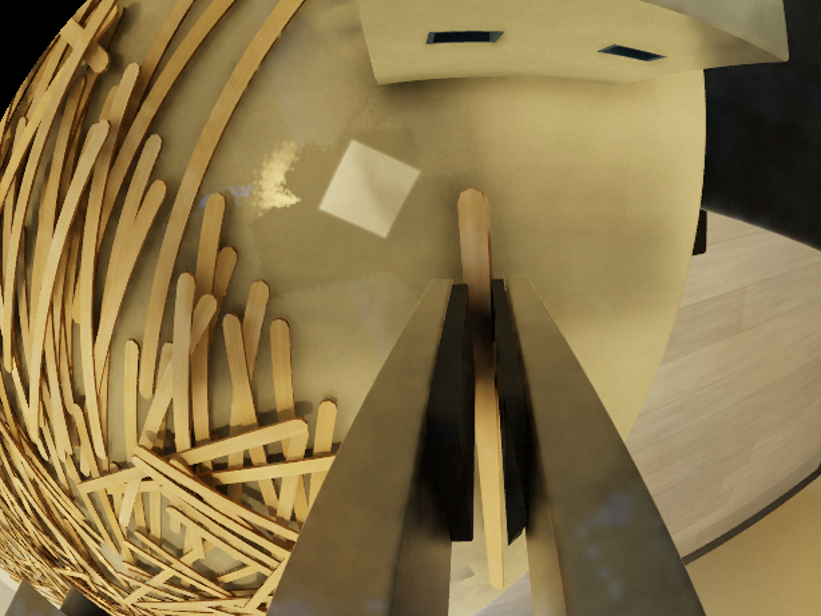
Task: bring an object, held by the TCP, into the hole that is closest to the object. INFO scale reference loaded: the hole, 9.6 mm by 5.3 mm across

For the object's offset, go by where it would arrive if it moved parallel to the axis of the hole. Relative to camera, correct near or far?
Near
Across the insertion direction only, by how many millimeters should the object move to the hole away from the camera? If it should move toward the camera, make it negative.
-4 mm
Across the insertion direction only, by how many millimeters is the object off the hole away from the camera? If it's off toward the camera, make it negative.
+4 mm
